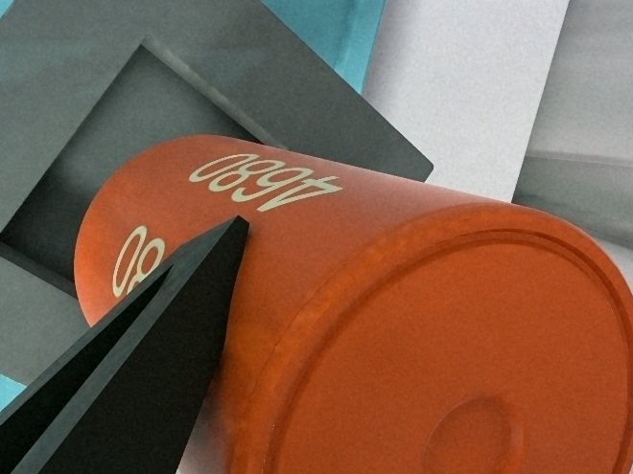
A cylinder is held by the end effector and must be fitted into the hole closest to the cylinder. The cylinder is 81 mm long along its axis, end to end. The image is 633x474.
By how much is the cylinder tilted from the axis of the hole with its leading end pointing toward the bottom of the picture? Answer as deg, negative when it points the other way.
0
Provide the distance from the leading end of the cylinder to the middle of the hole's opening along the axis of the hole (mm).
19.5
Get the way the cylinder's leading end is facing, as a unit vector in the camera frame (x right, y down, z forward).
[-0.49, -0.24, 0.84]
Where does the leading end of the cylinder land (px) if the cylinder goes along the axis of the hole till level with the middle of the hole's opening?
(179, 240)
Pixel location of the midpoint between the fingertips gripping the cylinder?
(358, 344)
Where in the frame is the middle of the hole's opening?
(177, 213)
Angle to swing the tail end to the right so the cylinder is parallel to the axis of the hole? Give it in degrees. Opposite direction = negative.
-1
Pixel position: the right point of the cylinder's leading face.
(320, 247)
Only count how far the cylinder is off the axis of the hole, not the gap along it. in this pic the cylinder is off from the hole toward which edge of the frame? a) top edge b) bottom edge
b
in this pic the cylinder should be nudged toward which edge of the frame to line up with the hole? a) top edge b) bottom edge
a
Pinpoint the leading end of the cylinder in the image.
(207, 261)
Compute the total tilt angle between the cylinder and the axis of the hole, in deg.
1
